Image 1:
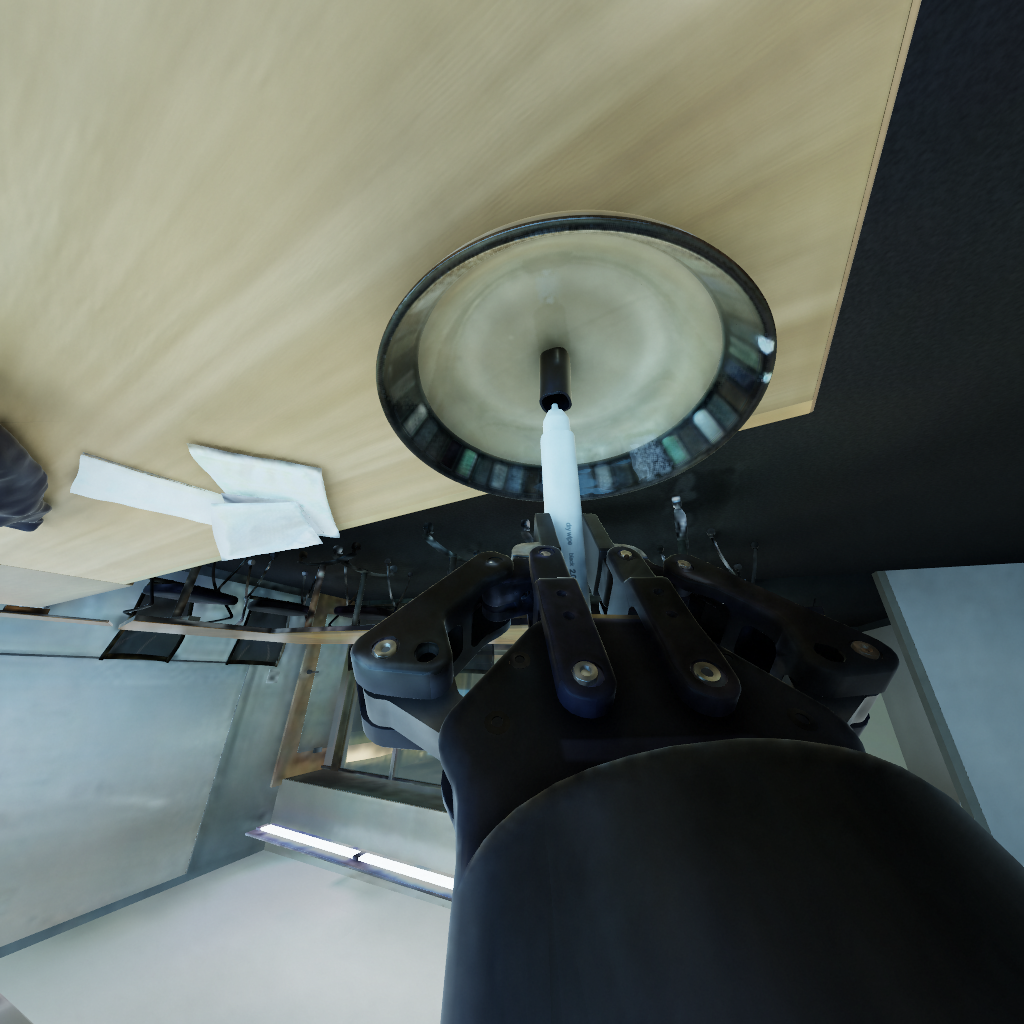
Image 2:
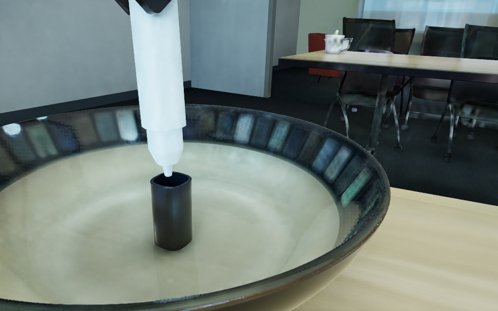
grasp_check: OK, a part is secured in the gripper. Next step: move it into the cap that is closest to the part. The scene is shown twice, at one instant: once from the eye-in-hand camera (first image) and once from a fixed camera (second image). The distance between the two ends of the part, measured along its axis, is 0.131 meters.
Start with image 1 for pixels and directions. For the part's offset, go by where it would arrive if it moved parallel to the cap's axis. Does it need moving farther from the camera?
Yes.

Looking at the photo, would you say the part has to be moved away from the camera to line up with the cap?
Yes

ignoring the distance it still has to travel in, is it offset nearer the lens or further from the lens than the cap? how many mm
nearer the lens, 1.9 mm

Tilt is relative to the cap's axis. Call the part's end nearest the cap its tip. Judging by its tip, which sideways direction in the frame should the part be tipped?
Right

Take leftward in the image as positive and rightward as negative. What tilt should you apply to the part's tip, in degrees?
-2°
